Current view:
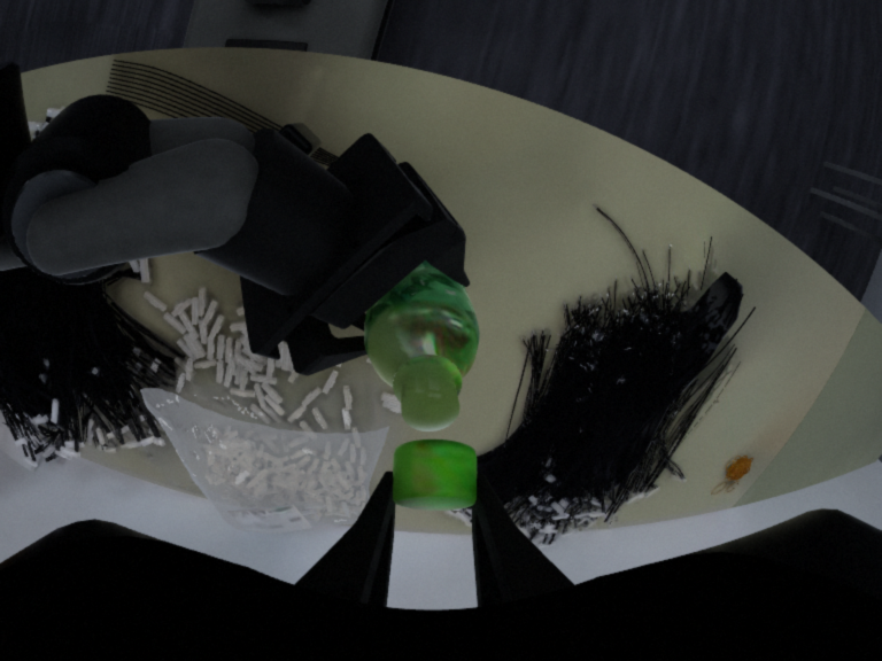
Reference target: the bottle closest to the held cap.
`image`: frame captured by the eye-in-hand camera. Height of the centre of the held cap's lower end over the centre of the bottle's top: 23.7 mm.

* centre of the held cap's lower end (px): [435, 453]
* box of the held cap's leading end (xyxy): [393, 438, 476, 466]
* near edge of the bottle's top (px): [428, 387]
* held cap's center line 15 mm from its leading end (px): [434, 493]
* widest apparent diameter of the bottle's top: 59 px
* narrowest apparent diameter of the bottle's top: 44 px
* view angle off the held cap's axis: 71 degrees
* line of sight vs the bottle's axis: 41 degrees
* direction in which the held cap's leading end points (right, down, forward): [0.01, -0.79, 0.61]
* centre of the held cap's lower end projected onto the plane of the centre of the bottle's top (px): [430, 411]

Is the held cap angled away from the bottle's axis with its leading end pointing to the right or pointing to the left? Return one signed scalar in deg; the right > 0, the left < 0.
+7

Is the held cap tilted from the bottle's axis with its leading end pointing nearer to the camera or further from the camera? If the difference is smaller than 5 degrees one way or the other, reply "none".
nearer

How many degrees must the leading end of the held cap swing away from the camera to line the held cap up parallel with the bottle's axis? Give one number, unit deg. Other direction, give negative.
+23

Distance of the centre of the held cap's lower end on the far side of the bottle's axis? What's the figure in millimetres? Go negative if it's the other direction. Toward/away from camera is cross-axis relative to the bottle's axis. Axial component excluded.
+0.5
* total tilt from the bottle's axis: 23 degrees
